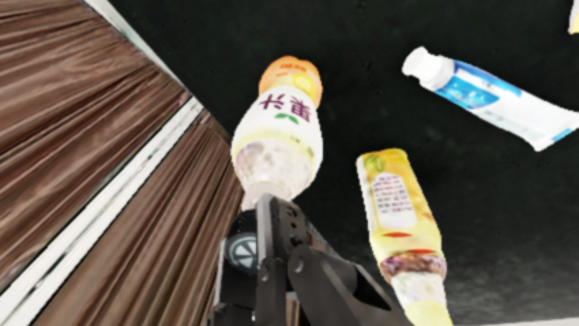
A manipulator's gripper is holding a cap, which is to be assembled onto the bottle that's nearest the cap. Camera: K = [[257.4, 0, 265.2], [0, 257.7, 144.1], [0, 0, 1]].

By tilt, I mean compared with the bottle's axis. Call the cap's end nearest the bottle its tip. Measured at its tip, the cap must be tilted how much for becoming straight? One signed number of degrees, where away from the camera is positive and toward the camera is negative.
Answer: -8°

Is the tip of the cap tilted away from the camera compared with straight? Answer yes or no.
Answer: yes

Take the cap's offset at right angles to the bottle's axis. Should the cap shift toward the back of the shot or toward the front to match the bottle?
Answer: Toward the front

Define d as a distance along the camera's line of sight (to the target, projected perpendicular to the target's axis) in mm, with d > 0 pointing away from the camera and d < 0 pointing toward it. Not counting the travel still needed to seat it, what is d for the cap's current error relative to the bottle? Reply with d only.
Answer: 2

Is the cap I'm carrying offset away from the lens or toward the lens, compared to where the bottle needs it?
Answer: It's offset away from the lens.
